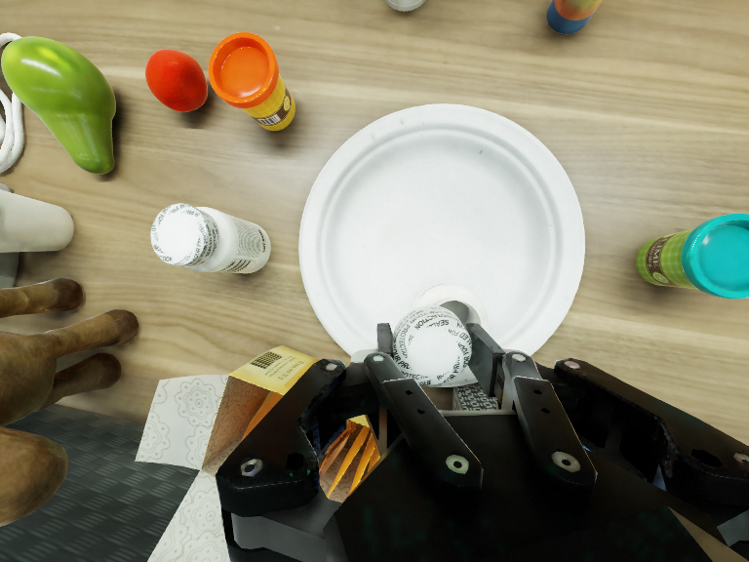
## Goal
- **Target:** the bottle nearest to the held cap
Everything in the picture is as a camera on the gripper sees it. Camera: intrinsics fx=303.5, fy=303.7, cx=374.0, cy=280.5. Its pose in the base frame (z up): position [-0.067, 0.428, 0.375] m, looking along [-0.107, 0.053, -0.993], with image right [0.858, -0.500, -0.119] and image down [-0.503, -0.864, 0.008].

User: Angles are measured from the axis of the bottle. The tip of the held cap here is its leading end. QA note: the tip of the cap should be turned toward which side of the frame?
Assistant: Right
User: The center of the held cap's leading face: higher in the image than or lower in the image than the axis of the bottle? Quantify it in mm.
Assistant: Lower, 5 mm
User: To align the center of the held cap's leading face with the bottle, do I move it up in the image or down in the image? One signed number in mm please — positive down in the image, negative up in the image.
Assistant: -5
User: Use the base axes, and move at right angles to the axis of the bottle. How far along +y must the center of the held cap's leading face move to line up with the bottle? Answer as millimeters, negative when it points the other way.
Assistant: -3
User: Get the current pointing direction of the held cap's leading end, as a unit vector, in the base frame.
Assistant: [0.06, 0.32, -0.94]
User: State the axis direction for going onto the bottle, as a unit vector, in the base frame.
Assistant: [0.00, 0.00, -1.00]
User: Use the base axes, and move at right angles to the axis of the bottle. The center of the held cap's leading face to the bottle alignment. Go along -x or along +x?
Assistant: +x
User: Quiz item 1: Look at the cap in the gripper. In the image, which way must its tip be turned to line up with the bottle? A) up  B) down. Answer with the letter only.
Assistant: B
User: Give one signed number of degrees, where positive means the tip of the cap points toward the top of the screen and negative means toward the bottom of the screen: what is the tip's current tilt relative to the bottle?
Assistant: 17.9
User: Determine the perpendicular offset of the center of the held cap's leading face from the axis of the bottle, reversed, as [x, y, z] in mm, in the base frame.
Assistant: [15.9, -3.2, 0.0]
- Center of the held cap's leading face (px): (428, 336)
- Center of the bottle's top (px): (455, 325)
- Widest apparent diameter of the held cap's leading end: 70 px
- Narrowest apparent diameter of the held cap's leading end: 61 px
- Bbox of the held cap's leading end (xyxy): [393, 304, 463, 366]
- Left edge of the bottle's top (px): (426, 325)
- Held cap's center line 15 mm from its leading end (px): (433, 351)
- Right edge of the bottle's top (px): (484, 326)
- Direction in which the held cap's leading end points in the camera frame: [0.00, -0.32, 0.95]
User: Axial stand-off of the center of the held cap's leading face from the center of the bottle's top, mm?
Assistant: Hard to tell from nearly end-on: roughly 0 to 15 mm. A look from the side would settle it.
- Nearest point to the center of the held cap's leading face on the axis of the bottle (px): (456, 327)
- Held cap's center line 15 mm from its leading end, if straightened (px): (429, 342)
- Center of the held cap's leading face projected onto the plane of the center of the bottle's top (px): (427, 334)
